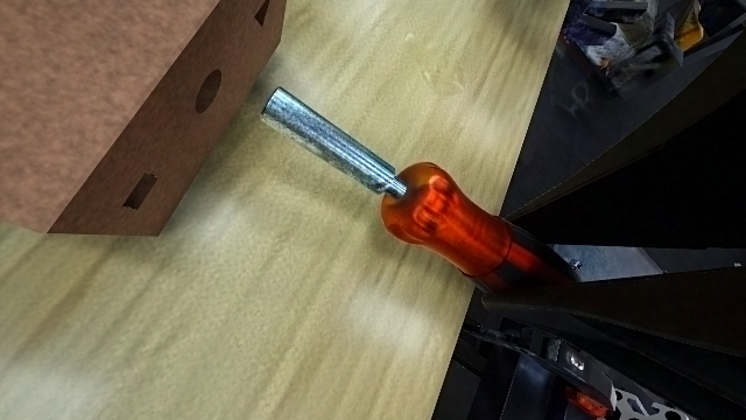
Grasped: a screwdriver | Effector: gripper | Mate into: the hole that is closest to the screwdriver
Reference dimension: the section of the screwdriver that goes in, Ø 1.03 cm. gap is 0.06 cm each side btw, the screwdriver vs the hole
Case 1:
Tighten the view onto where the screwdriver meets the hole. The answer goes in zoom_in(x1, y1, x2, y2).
zoom_in(130, 0, 420, 290)
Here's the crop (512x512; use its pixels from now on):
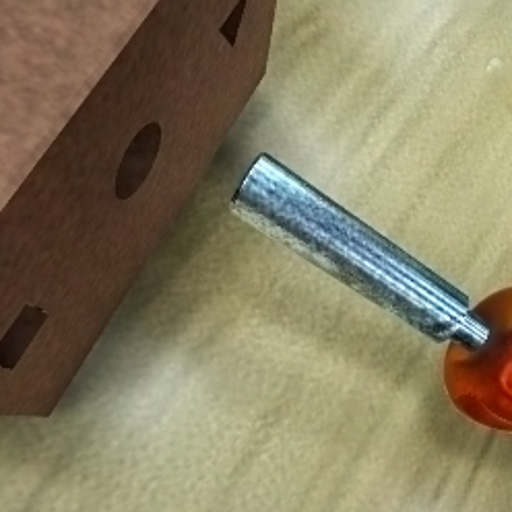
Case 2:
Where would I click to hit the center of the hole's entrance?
(139, 161)
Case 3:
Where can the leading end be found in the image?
(244, 180)
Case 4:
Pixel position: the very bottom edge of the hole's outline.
(120, 199)
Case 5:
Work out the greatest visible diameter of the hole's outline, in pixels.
85 px
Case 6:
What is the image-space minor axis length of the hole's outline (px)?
31 px
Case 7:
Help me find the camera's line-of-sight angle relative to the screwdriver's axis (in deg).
87°
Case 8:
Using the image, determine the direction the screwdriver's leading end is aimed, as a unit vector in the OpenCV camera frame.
[-0.78, -0.47, -0.41]
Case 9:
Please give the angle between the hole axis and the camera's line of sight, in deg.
73°
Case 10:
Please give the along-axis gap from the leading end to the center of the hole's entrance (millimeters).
11.8 mm
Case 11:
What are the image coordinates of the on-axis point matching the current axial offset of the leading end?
(224, 210)
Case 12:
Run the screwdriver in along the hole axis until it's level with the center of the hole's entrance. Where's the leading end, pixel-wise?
(163, 132)
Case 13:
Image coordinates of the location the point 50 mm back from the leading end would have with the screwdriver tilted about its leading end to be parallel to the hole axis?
(508, 337)
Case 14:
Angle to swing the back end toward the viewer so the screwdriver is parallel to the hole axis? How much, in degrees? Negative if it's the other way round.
5
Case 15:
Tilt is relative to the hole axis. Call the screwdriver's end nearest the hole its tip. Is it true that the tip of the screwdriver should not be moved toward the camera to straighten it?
Yes
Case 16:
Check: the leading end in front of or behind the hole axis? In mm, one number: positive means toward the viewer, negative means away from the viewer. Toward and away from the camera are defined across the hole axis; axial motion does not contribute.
-3.6
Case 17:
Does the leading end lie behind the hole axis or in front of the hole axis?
Behind
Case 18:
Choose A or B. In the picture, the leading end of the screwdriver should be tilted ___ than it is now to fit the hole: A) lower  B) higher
A
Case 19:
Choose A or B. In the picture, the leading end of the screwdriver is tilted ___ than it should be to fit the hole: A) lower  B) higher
B
